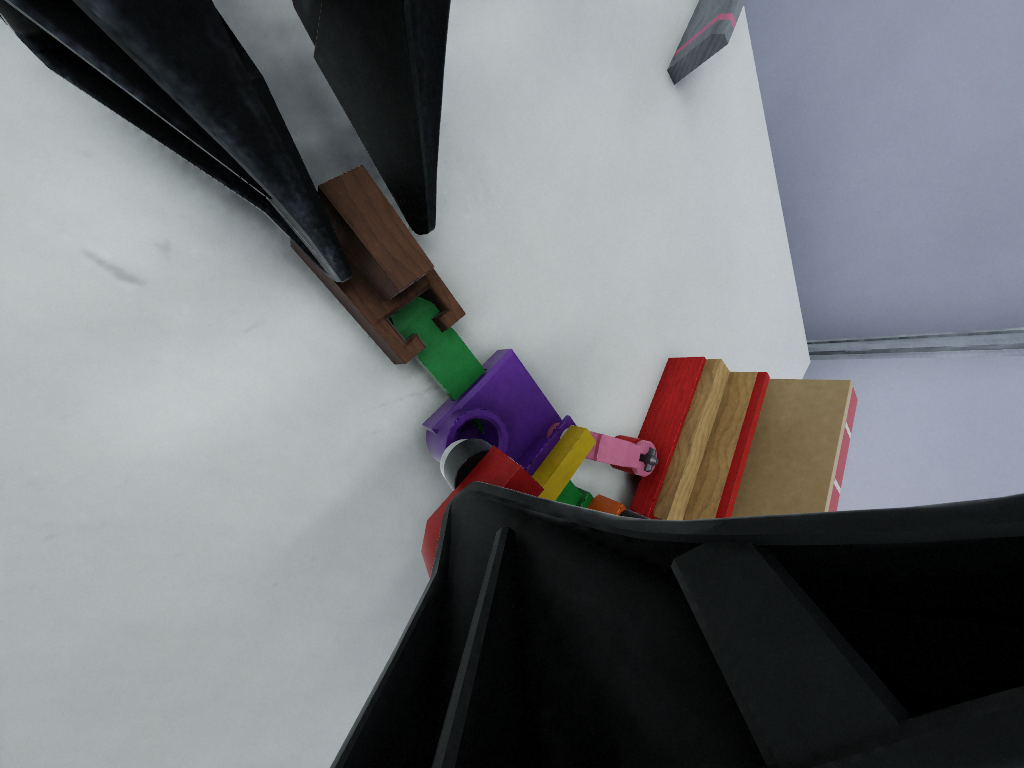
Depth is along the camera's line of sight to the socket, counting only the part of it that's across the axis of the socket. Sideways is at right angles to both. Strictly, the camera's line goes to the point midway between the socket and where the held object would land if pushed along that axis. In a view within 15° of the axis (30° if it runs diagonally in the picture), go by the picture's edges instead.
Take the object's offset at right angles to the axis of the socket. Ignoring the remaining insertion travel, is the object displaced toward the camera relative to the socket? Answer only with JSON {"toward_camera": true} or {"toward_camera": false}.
{"toward_camera": true}

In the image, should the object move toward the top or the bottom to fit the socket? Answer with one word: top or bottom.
top

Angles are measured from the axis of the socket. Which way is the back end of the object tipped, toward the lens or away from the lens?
Toward the lens

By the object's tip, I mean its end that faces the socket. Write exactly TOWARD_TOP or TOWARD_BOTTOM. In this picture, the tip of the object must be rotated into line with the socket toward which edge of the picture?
TOWARD_BOTTOM

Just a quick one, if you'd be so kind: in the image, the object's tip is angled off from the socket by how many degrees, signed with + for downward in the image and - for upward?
-8°
